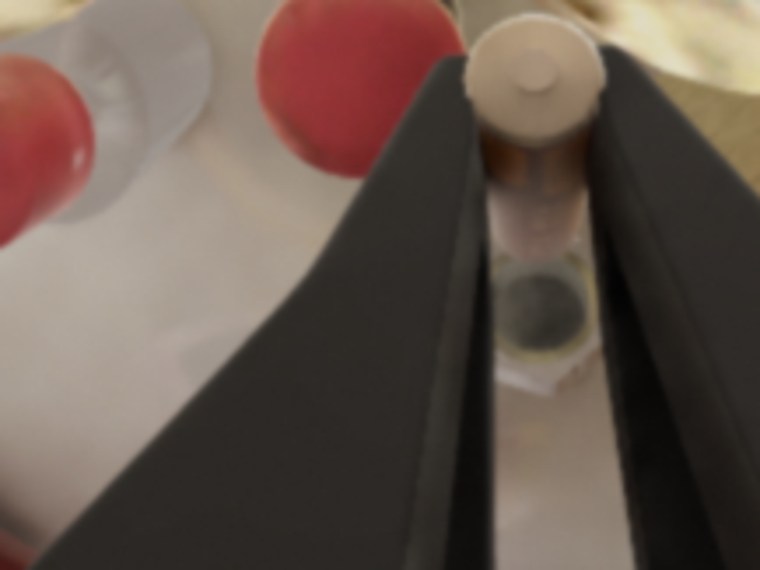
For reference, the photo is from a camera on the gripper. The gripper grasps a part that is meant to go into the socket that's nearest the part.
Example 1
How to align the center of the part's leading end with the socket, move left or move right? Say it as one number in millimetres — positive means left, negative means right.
0
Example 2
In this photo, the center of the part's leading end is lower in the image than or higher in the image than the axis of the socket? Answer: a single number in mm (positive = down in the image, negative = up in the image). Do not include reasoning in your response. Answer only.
-3
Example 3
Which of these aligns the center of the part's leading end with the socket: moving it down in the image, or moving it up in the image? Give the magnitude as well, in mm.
down, 3 mm
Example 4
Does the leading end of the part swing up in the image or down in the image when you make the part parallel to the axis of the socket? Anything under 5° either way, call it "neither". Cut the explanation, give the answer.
neither
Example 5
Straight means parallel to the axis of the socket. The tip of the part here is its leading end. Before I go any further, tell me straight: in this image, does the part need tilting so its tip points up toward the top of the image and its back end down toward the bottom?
No
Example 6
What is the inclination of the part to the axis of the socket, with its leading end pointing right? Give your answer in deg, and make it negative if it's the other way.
0
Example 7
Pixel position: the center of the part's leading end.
(535, 221)
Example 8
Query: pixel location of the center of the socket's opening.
(538, 302)
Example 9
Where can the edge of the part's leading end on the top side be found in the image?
(535, 179)
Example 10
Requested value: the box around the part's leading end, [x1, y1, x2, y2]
[491, 179, 579, 264]
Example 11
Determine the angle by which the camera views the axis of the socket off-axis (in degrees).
12°
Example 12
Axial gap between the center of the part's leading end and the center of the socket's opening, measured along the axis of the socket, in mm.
Hard to tell from nearly end-on: about 26 to 41 mm. A look from the side would help.
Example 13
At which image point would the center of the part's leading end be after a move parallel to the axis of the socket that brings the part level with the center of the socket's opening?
(536, 280)
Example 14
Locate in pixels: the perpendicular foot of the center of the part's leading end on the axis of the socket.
(538, 248)
